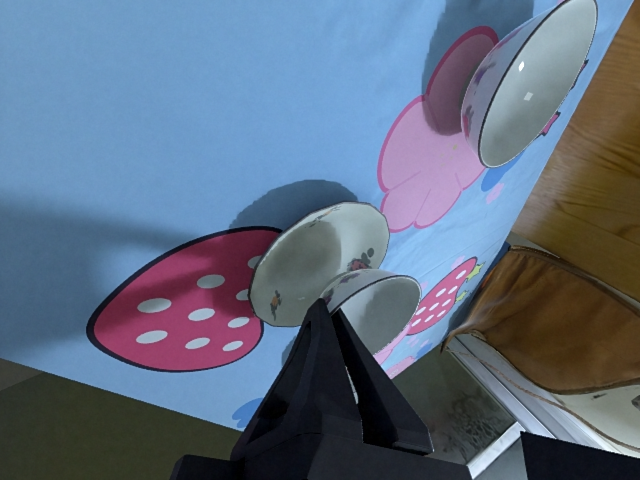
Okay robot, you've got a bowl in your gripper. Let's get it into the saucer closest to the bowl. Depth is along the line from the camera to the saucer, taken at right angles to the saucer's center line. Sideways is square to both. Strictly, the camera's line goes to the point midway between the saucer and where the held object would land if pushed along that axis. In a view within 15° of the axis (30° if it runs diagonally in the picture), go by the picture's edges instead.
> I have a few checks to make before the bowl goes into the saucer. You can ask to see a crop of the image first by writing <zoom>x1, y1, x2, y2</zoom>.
<zoom>170, 160, 450, 440</zoom>
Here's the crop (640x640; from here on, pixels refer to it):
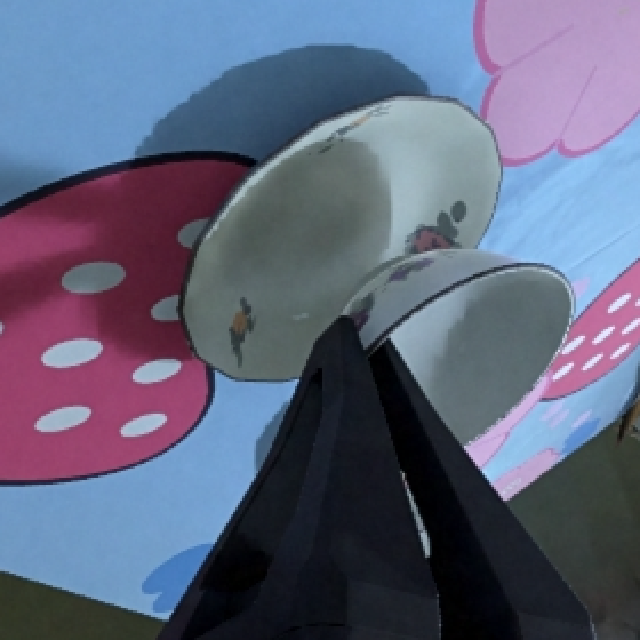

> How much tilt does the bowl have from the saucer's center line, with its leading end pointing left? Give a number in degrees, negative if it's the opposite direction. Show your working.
Leading end at (391, 299)
30 mm back along its center line: (441, 366)
If it were straight, that would be at (445, 368)
The difference has a component of 2.0 px left
At about 3.27 px/mm, that's 2.0 / 3.27 = 0.6 mm
Its rear end leans asin(0.6 / 30) = 1° that way, so its leading end points right
Answer: -1

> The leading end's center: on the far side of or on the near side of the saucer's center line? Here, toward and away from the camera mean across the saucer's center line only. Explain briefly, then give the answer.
Leading end at (391, 299), saucer at (360, 258)
Gap along the axis ≈ 5.1 mm
Pushed straight in, it lands at (383, 289)
Its miss has a component of 38.6 px to the far side
Scale that way ≈ 1.61 px/mm
Offset = 38.6 / 1.61 = 24.0 mm
Answer: far side

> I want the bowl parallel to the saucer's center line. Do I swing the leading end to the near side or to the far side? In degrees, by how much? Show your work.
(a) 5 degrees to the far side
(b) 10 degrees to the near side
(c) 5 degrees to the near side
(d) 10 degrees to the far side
Leading end at (391, 299)
30 mm back along its center line: (441, 366)
If it were straight, that would be at (445, 368)
The difference has a component of 3.3 px to the near side
At about 1.24 px/mm, that's 3.3 / 1.24 = 2.7 mm
Its rear end leans asin(2.7 / 30) = 5° that way, so its leading end points to the far side
Answer: c
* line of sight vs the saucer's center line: 56 degrees
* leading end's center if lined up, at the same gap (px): (369, 268)
